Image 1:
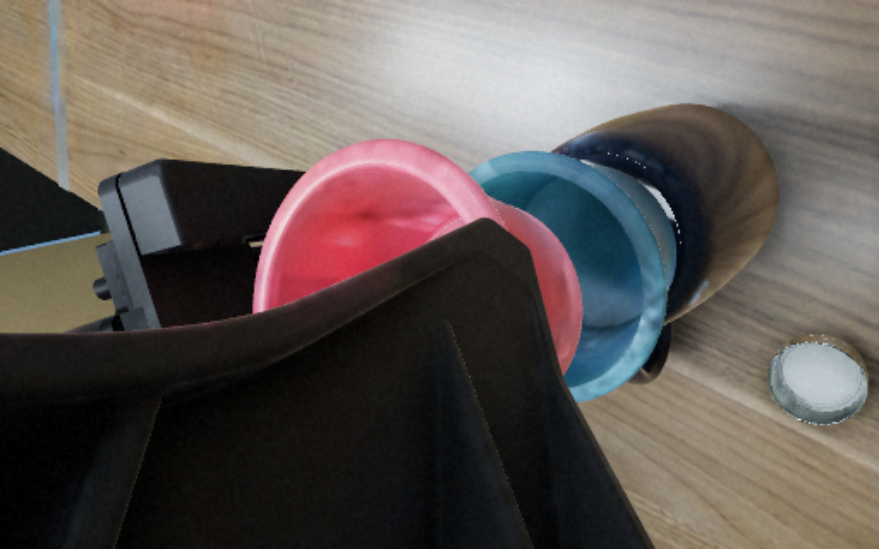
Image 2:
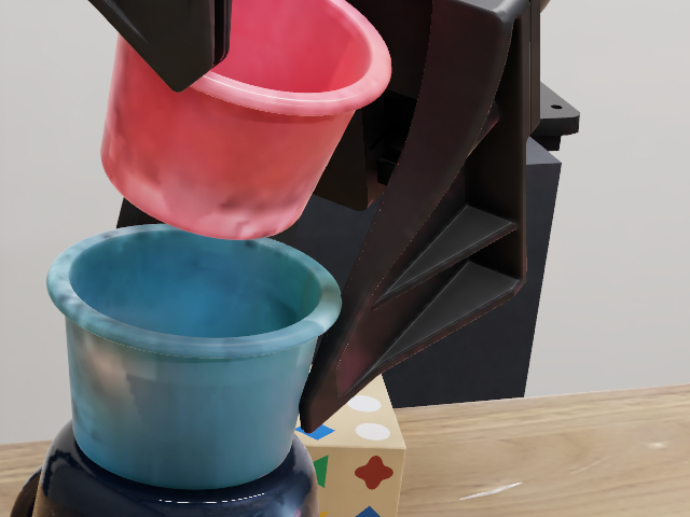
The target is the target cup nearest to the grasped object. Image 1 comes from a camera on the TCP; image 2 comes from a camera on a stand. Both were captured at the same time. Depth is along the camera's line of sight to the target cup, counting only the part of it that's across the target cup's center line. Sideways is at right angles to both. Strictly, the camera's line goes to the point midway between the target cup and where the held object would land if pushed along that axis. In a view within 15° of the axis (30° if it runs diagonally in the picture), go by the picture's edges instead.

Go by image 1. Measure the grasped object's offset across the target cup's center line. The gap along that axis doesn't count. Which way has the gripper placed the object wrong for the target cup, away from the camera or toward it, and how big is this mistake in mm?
Toward the camera, 2.8 mm.
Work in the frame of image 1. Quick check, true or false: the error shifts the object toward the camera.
True
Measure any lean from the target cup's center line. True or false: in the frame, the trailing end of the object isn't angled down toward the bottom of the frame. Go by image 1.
True
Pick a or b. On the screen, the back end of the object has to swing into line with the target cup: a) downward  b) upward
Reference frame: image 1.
a
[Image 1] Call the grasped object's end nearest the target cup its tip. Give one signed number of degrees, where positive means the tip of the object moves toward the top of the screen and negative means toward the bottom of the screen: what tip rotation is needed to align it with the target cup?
13
